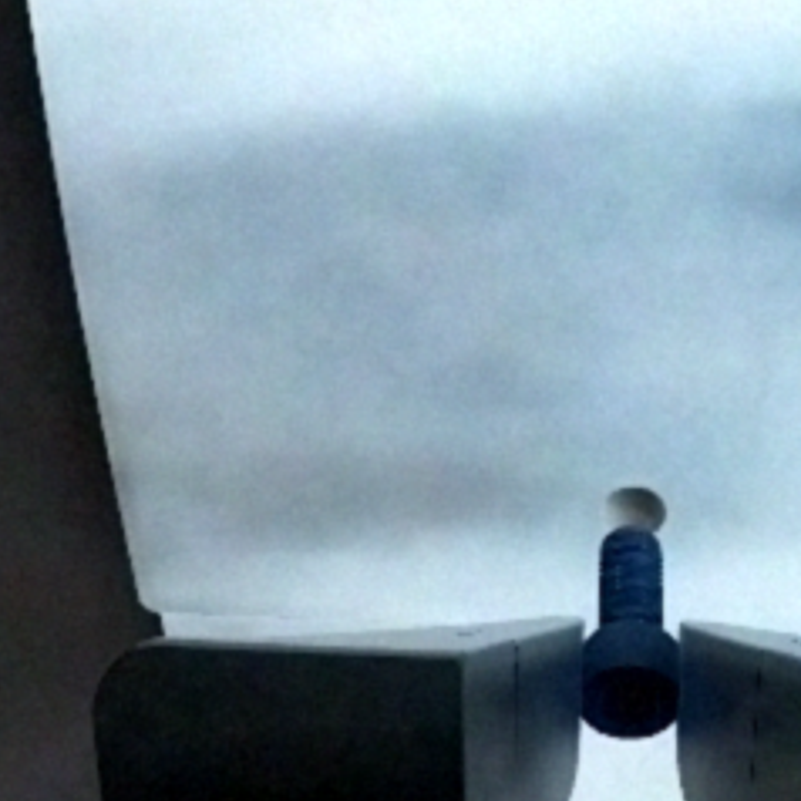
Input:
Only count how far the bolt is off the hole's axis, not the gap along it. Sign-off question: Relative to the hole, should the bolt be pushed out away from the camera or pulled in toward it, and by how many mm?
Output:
Out away from the camera, 9 mm
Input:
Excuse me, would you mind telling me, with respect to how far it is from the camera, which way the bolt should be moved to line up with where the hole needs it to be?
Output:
Farther from the camera
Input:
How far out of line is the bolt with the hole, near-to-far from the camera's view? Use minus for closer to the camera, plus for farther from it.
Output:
-9 mm
